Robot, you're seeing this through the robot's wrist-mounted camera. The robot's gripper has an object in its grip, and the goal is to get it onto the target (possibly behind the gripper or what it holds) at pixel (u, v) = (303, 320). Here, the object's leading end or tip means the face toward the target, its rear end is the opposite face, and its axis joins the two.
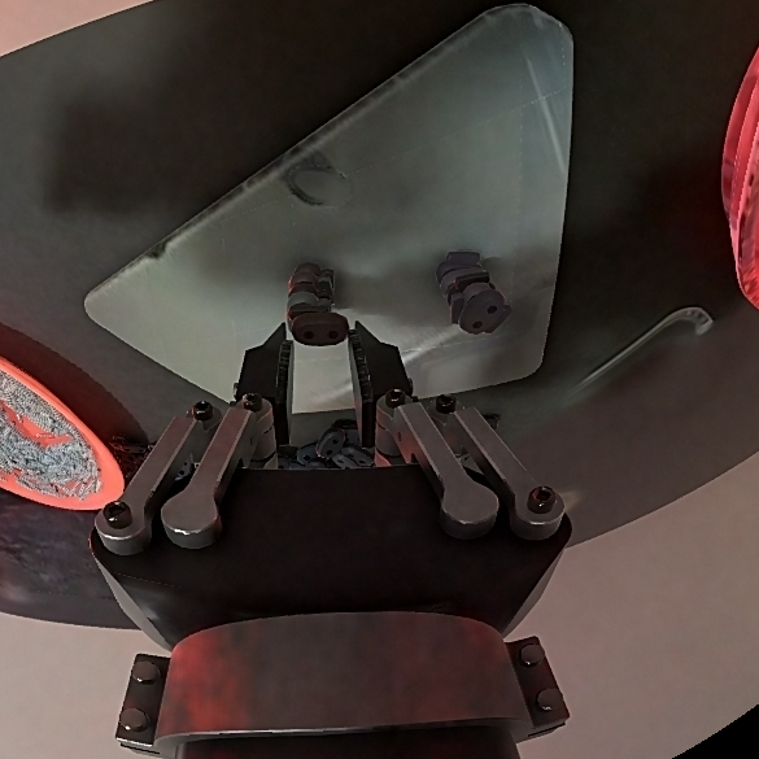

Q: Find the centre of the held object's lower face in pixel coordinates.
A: (320, 323)

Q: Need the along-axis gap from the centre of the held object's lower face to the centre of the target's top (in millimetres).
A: 4.7 mm

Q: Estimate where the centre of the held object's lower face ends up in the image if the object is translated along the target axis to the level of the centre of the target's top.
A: (319, 315)

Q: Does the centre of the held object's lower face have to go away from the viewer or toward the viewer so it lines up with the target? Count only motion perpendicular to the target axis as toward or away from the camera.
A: Away

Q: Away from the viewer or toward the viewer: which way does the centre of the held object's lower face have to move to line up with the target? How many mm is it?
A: Away, 2.8 mm

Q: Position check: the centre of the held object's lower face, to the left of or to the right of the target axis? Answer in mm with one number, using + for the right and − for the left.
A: 6.6

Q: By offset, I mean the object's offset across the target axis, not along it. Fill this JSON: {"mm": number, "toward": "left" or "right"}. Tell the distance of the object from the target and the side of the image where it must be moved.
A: {"mm": 6.6, "toward": "left"}
